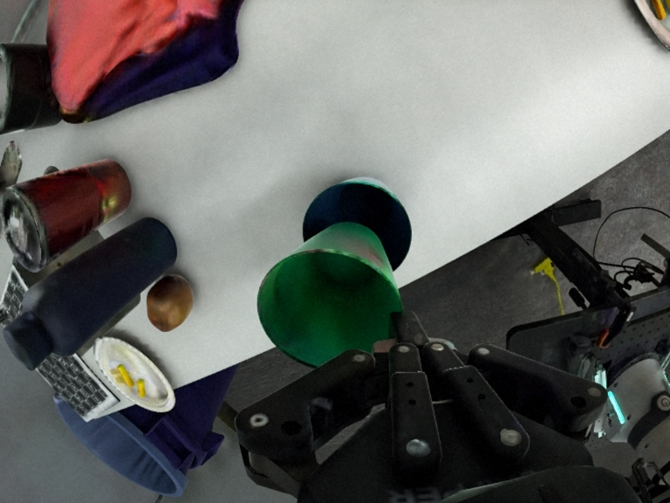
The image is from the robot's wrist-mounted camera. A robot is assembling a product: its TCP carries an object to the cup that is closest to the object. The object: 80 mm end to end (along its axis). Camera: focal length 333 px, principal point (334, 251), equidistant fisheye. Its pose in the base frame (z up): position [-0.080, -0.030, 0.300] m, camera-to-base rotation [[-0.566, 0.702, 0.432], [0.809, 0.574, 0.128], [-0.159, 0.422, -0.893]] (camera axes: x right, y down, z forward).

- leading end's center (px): (348, 255)
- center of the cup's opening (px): (356, 235)
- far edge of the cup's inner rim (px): (343, 280)
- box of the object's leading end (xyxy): [313, 221, 384, 286]
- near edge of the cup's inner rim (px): (370, 185)
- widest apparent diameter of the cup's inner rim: 107 px
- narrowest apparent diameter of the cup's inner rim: 98 px
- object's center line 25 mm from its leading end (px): (344, 271)
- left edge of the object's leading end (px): (314, 245)
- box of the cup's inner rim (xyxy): [304, 183, 410, 282]
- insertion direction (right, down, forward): [0.16, -0.42, 0.89]
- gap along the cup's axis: 0.8 mm
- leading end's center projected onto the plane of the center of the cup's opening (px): (348, 254)
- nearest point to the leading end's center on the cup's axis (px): (356, 236)
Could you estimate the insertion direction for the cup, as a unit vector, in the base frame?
[0.00, 0.00, -1.00]
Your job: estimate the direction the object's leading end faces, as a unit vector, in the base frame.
[0.01, 0.01, -1.00]
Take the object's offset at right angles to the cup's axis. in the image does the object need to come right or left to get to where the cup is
right
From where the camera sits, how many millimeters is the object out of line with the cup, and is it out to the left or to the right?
1.5 mm, to the left
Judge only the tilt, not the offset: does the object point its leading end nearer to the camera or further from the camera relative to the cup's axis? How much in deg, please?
0.7 degrees further
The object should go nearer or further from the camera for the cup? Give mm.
Nearer, 16.3 mm.
